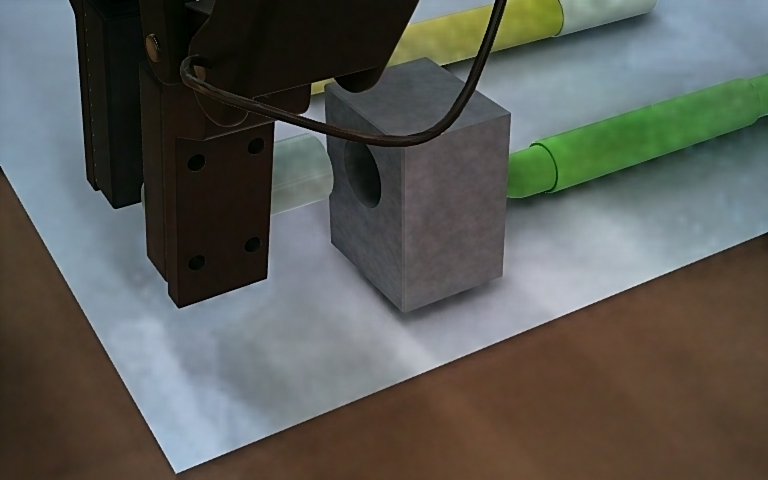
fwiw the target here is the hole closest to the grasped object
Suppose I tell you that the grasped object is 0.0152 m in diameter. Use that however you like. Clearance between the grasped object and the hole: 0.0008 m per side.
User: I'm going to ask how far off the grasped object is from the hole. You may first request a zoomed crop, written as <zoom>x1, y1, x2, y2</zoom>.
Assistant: <zoom>230, 20, 440, 230</zoom>
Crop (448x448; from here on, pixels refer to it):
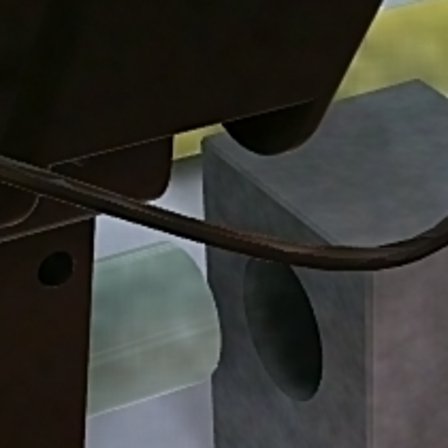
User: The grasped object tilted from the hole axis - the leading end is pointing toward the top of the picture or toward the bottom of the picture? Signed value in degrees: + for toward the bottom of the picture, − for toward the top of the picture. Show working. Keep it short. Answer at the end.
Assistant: Leading end at [183, 311]
10 mm back along its center line: [99, 336]
If it were straight, that would be at [97, 337]
The difference has a component of 0.4 px toward the top of the picture
At about 9.83 px/mm, that's 0.4 / 9.83 = 0.0 mm
Its back end leans asin(0.0 / 10) = 0° that way
So: 0
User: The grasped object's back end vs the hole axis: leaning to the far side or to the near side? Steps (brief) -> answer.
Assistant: If it were straight, the grasped object would be seen about 67° from end-on
It's seen about 63° from end-on
Its back end leans 67 - 63 = 4° to the near side, so its leading end points to the far side
So: Near side
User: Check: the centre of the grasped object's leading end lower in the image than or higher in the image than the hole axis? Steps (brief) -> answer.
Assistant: Leading end at [183, 311], hole at [281, 325]
Gap along the axis ≈ 10.2 mm
Pushed straight in, it lands at [269, 285]
Its miss has a component of 42.4 px toward the top of the picture
Scale that way ≈ 9.49 px/mm
Offset = 42.4 / 9.49 = 4.5 mm
So: Higher
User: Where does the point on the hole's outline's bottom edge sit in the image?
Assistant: [305, 401]
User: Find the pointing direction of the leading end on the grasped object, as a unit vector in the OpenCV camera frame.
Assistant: [0.83, -0.29, 0.48]
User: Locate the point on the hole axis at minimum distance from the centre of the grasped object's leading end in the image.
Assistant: [196, 352]
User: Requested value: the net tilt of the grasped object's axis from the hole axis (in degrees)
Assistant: 4 deg
